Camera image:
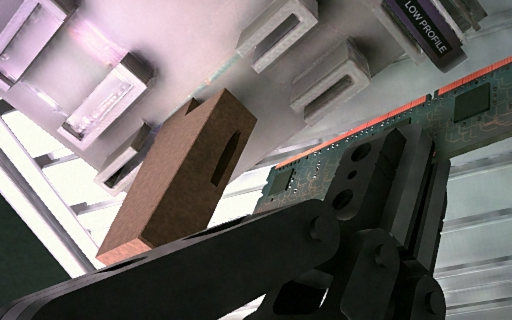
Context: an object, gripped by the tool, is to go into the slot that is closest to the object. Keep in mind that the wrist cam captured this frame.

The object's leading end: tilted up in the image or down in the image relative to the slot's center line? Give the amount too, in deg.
Up, 1°
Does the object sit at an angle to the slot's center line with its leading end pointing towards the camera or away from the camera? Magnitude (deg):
Away, 1°
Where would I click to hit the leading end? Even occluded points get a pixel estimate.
[260, 196]
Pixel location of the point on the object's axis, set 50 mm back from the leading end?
[365, 152]
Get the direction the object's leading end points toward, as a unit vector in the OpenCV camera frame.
[-0.65, 0.33, 0.68]
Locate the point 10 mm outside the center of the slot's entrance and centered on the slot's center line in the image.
[242, 146]
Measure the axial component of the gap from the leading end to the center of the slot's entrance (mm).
12 mm
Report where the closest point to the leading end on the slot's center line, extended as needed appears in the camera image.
[245, 145]
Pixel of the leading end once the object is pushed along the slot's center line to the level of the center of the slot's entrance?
[241, 204]
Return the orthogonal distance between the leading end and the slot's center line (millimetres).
21 mm
